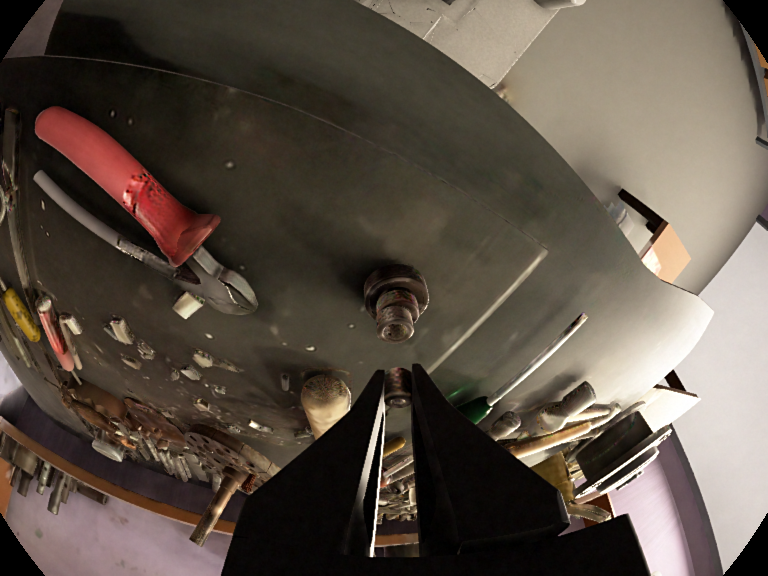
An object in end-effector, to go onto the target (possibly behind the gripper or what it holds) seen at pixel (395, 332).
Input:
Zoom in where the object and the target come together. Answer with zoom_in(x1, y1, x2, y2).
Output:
zoom_in(340, 320, 460, 440)
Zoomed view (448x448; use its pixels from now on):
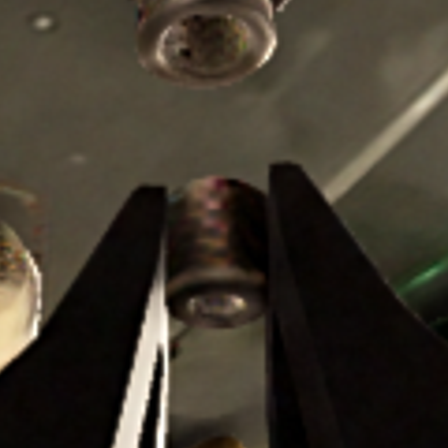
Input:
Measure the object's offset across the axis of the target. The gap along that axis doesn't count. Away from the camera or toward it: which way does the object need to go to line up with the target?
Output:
toward
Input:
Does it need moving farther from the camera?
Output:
No.
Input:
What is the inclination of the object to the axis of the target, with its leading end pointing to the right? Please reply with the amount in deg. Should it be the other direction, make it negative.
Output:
5
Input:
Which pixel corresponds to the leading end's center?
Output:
(217, 203)
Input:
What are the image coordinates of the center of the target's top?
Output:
(206, 48)
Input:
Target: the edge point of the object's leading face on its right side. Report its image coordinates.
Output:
(272, 200)
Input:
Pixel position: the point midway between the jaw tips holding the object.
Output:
(216, 218)
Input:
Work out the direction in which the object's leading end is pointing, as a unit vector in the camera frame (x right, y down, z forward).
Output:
[0.02, -0.66, 0.75]
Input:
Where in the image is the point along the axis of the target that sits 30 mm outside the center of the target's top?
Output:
(235, 276)
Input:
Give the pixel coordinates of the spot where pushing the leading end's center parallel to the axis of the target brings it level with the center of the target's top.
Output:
(200, 59)
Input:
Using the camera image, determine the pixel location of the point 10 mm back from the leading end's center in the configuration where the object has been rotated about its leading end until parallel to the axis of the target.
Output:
(227, 286)
